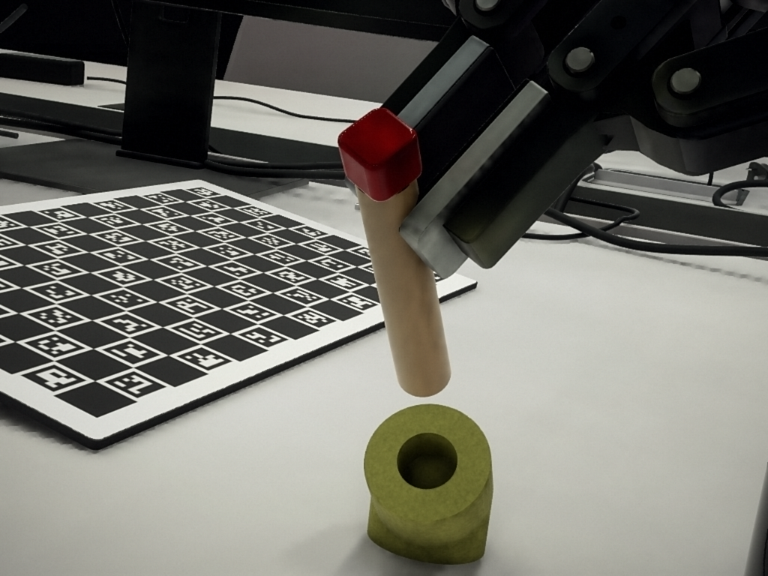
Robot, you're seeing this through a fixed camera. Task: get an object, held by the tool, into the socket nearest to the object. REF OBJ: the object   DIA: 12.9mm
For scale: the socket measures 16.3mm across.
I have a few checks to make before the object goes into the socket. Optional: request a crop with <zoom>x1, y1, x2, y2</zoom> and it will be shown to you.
<zoom>280, 226, 630, 576</zoom>
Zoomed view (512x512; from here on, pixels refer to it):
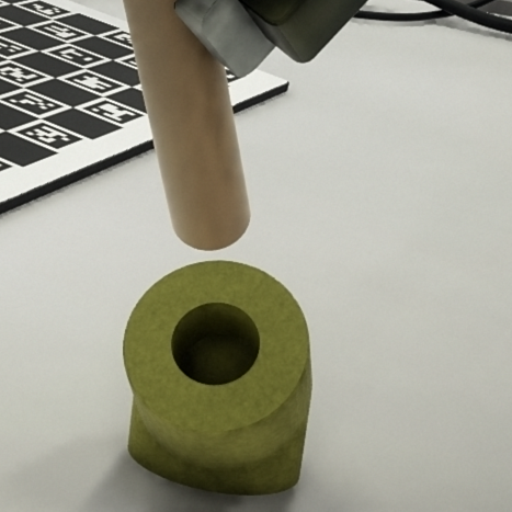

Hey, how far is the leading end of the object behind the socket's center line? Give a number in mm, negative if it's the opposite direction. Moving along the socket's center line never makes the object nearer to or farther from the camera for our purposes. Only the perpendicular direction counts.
+3.0

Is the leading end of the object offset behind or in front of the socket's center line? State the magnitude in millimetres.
3.0 mm behind

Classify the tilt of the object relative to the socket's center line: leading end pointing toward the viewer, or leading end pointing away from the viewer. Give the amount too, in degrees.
0.4 degrees toward

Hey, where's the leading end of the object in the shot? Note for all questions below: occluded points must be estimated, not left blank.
(210, 214)

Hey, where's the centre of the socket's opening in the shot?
(215, 343)

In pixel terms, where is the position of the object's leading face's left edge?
(171, 222)

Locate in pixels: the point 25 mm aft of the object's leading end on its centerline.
(194, 134)

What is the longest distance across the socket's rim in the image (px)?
89

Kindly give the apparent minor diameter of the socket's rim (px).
82

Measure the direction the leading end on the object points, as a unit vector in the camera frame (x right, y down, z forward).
[0.13, 0.54, 0.83]

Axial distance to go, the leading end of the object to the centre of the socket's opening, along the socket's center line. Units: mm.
43.2 mm

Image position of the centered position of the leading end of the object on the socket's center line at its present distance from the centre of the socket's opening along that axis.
(194, 234)

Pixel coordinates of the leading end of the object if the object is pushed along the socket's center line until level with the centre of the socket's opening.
(229, 325)
